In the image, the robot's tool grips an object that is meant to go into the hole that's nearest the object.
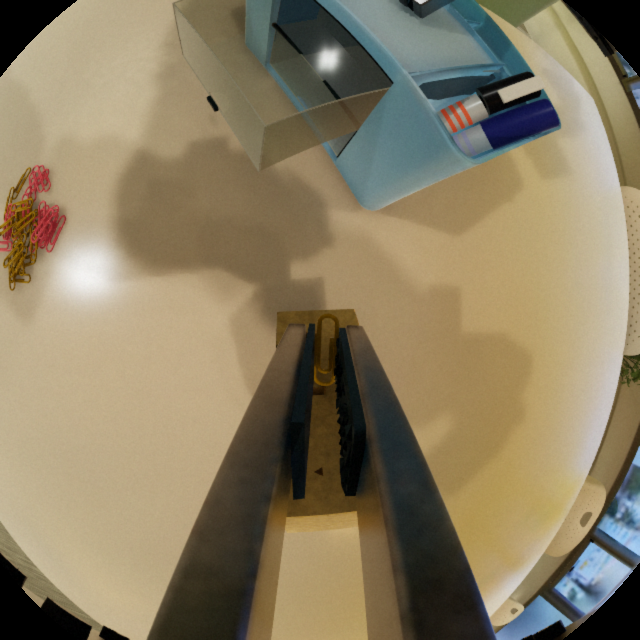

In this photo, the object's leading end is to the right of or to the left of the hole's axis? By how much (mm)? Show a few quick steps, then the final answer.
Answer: Leading end at [323, 385], hole at [311, 391]
Gap along the axis ≈ 2.8 mm
Pushed straight in, it lands at [323, 390]
Its miss has a component of 11.6 px to the right
Scale that way ≈ 2.7 px/mm
Offset = 11.6 / 2.7 = 4.3 mm
Answer: Right, 4.3 mm

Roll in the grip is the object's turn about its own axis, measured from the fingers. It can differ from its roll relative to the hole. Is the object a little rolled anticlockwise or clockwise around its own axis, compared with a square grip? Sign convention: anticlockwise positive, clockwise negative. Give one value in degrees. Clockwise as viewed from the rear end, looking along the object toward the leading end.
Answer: -9

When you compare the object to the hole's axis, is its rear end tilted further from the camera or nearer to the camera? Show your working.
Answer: Leading end at [323, 385]
20 mm back along its center line: [325, 339]
If it were straight, that would be at [325, 347]
The difference has a component of 8.7 px further from the camera
At about 2.2 px/mm, that's 8.7 / 2.2 = 4.0 mm
Its rear end leans asin(4.0 / 20) = 12° that way, so its leading end points nearer to the camera
Answer: Further

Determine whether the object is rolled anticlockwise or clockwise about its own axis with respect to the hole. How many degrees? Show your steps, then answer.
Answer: Across its leading end, its midline runs from [314, 384] to [332, 386]
Matched to the hole, that would run from [314, 386] to [332, 385]
So it's rolled about 16° clockwise
Answer: Clockwise, 16°
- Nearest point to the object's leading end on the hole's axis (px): [311, 387]
